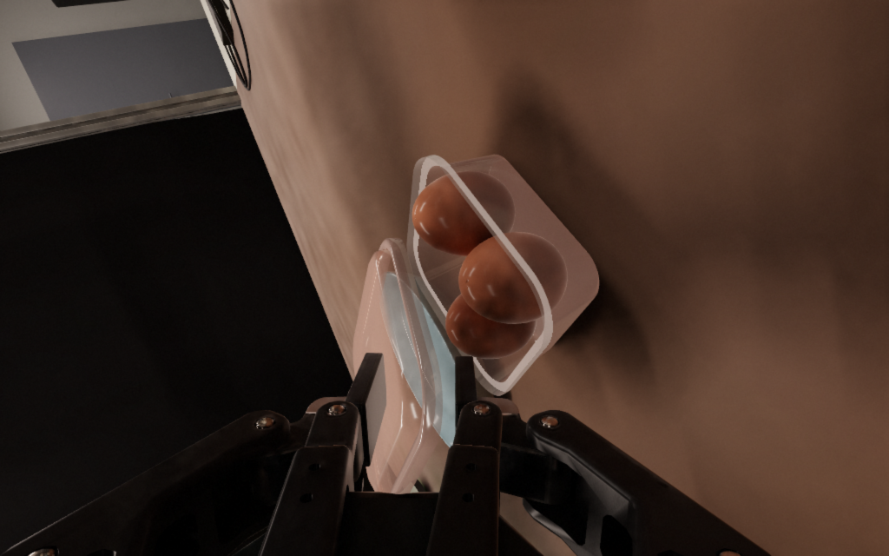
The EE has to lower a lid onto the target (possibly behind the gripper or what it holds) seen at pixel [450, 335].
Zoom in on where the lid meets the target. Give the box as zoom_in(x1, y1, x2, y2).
zoom_in(190, 180, 540, 530)
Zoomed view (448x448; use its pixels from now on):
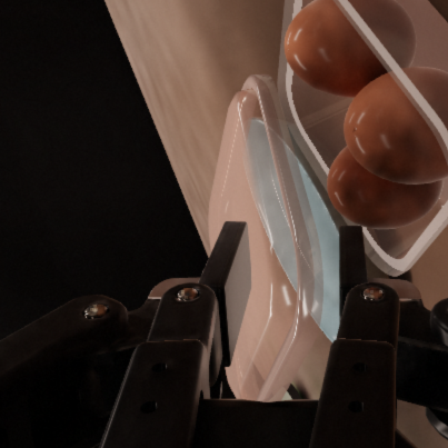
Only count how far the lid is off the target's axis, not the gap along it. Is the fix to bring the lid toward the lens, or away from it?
Toward the lens, 4 mm.
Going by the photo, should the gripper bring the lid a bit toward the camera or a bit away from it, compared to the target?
A bit toward the camera, 4 mm.
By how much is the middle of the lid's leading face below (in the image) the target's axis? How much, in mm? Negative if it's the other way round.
3
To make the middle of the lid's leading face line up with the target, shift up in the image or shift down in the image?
up
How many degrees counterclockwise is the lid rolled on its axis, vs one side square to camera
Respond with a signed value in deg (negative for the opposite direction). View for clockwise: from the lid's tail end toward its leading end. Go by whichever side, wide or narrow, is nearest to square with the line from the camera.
33.0
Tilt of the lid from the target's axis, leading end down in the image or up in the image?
down
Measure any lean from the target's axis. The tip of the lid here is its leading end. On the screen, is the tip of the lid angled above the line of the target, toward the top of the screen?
No
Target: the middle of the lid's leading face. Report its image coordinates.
(263, 240)
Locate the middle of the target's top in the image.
(333, 198)
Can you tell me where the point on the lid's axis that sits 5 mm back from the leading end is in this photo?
(250, 241)
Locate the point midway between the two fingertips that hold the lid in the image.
(294, 256)
